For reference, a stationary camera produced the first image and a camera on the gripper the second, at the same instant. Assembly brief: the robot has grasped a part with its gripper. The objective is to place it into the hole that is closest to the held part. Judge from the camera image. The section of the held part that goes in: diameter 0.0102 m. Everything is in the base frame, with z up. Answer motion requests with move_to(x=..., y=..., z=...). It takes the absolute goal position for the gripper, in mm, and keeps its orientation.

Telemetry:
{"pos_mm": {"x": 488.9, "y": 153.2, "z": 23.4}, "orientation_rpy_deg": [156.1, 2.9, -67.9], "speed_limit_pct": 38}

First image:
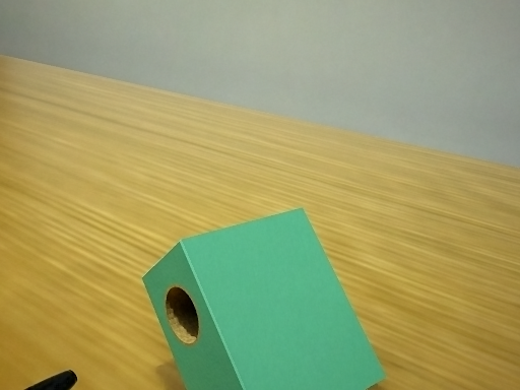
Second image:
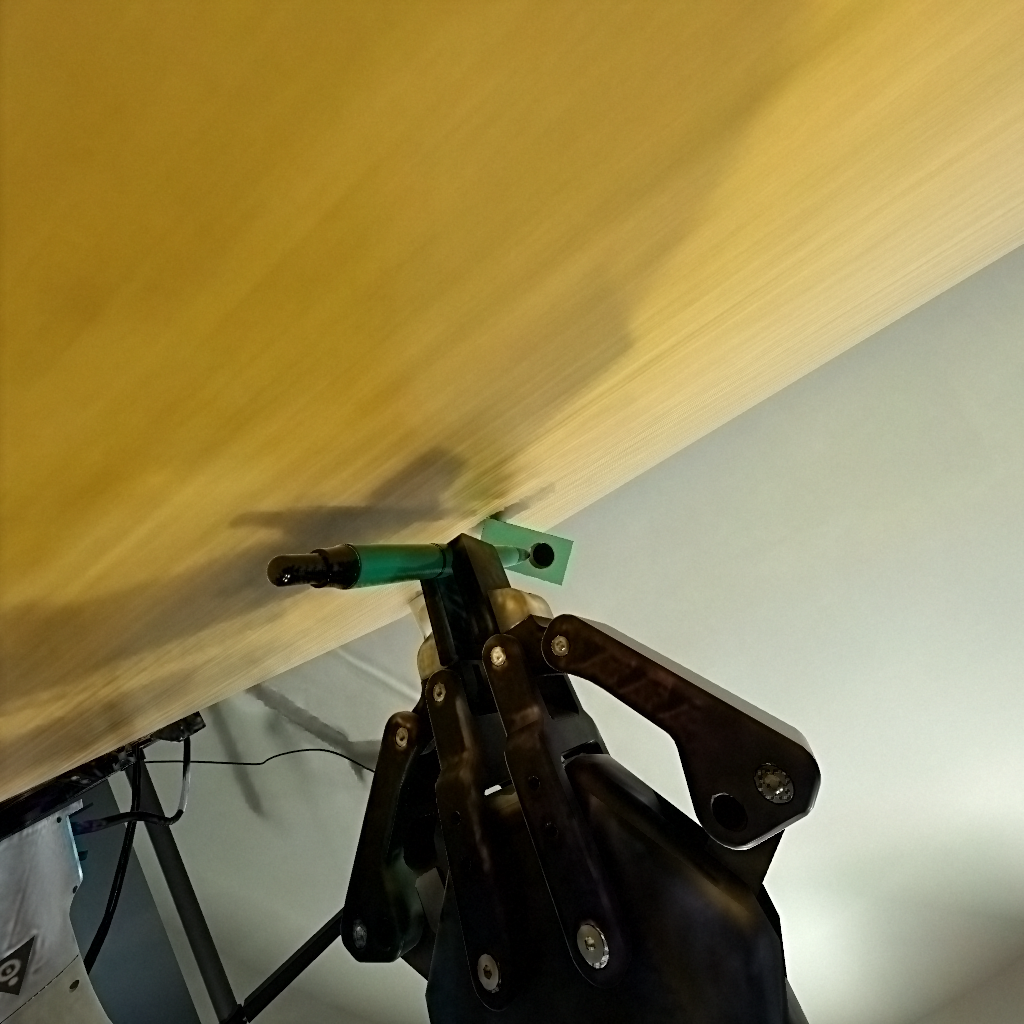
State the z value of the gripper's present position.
23.4
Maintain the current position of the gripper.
move_to(x=488.9, y=153.2, z=23.4)
